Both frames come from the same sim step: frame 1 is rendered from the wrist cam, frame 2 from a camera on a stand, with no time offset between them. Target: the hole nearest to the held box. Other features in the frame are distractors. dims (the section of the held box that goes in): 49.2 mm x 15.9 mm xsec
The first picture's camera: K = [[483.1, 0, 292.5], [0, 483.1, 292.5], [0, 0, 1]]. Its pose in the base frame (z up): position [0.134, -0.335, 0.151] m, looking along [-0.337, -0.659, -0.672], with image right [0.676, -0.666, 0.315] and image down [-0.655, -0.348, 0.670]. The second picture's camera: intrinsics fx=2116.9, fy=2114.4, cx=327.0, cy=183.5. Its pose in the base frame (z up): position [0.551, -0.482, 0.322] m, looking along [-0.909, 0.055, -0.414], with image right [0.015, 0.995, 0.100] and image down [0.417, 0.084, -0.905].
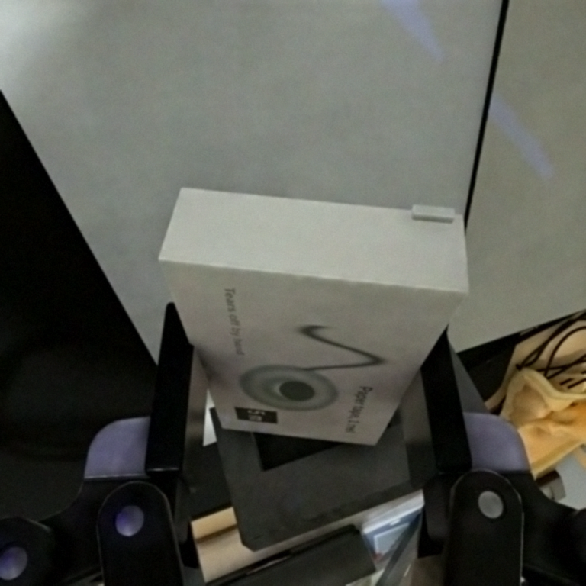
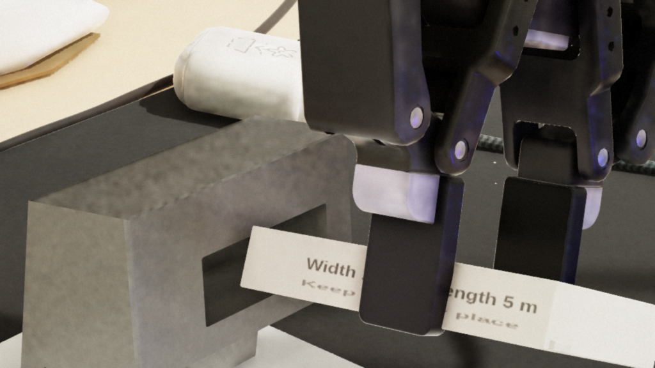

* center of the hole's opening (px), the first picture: (327, 419)
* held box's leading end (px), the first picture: (300, 413)
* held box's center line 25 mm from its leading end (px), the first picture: (303, 385)
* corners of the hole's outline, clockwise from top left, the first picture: (246, 418), (387, 371), (410, 420), (261, 472)
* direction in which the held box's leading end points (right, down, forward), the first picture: [-0.02, 0.52, 0.85]
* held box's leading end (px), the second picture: (306, 268)
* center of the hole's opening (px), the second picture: (267, 263)
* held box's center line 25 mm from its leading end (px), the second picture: (380, 283)
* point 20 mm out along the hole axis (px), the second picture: (329, 275)
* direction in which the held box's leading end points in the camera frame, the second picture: [-0.76, -0.12, 0.64]
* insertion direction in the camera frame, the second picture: [-0.80, -0.14, 0.59]
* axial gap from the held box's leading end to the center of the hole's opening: 6 mm
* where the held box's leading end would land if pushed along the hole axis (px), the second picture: (287, 265)
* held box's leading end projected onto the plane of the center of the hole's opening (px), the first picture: (301, 418)
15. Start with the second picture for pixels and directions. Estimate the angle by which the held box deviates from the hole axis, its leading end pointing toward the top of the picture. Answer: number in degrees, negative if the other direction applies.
-0.2
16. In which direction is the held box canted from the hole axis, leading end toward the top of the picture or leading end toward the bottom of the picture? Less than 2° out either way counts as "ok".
ok
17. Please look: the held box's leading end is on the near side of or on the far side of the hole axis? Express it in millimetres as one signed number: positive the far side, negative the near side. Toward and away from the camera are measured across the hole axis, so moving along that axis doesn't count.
9
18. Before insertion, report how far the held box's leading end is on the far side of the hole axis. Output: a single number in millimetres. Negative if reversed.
9
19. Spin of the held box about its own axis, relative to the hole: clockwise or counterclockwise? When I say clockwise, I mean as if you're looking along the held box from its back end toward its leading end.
clockwise
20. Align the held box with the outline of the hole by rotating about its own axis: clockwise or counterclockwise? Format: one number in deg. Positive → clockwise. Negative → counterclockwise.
-24.3
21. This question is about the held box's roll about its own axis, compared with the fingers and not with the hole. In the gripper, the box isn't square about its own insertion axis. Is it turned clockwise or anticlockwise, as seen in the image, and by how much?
clockwise, 7.0°
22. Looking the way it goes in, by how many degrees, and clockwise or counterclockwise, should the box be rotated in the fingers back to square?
It should be rotated 7.0° counterclockwise back to square.
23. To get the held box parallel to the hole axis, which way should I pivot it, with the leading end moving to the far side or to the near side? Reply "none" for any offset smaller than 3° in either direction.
near side
